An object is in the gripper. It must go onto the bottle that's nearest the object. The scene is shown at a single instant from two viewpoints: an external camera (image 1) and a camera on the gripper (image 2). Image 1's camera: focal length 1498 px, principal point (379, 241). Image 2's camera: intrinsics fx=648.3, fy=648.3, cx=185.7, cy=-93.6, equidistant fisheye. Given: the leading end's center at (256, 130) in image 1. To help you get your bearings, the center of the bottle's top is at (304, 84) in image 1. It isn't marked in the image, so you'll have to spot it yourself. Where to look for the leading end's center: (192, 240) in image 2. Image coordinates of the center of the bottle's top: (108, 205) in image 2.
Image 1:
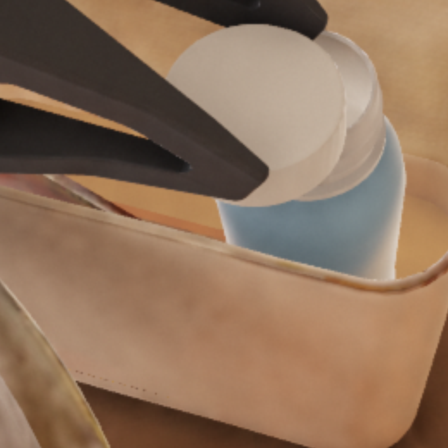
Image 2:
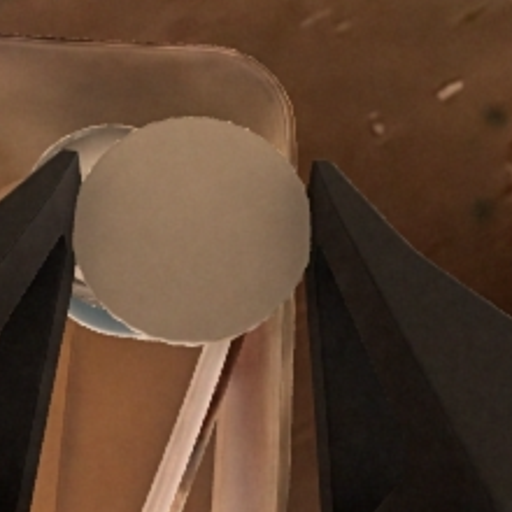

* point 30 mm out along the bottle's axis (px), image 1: (299, 0)
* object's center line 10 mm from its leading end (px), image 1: (254, 105)
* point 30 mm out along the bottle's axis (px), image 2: (82, 159)
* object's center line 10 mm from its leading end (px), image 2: (192, 229)
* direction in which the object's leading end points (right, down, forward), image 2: [0.01, 0.65, 0.76]
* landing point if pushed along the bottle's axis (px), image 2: (192, 241)
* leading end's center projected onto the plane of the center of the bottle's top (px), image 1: (256, 133)

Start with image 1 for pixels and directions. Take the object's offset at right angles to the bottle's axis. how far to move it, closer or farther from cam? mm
farther, 12.9 mm

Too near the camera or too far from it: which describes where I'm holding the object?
Too near the camera.

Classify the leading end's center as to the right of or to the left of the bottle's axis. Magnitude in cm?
1.18 cm left

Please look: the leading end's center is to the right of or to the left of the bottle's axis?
left

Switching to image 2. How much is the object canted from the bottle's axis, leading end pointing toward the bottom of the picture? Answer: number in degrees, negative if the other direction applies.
1

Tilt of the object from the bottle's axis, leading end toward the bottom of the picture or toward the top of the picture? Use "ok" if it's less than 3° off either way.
ok
